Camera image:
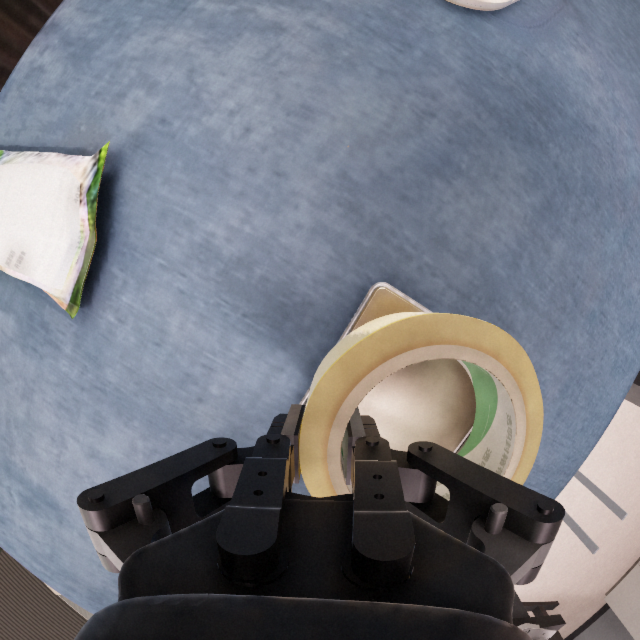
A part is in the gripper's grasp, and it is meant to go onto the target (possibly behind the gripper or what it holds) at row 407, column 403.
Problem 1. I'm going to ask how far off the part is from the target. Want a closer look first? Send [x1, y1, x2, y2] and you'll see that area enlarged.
[220, 210, 600, 590]
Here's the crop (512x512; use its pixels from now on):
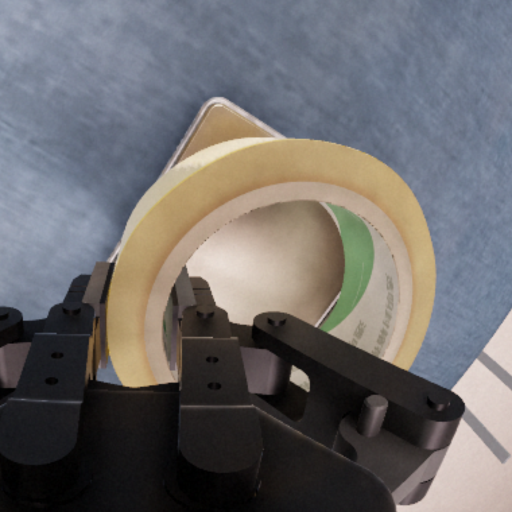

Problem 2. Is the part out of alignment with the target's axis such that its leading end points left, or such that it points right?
Right

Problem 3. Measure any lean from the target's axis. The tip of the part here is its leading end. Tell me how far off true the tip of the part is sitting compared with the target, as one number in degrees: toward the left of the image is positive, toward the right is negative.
-4°

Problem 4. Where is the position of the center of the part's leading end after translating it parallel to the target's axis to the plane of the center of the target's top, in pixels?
(248, 264)

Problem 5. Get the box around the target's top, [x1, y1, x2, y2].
[82, 96, 392, 388]

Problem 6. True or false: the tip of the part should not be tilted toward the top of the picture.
False

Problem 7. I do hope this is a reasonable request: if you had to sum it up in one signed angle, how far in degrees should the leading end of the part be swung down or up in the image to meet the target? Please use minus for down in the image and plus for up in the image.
+8°

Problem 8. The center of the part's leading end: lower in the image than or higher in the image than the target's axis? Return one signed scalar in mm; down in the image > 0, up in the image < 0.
-1

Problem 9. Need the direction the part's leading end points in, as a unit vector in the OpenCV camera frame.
[0.03, -0.04, 1.00]

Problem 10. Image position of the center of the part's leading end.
(254, 274)

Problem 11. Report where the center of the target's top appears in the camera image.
(247, 265)

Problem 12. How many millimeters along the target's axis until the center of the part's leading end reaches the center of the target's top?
9 mm
